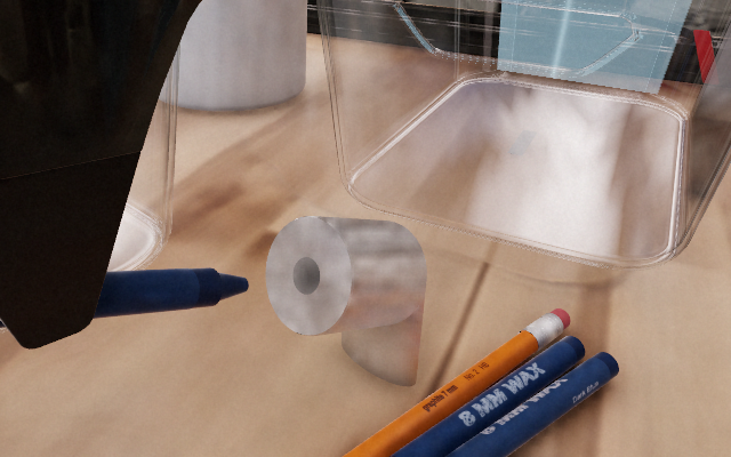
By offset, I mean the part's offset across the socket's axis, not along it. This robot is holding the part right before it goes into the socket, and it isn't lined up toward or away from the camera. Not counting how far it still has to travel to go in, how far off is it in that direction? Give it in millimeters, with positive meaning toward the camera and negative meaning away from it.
-1 mm
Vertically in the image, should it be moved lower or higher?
Higher
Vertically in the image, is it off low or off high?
Low
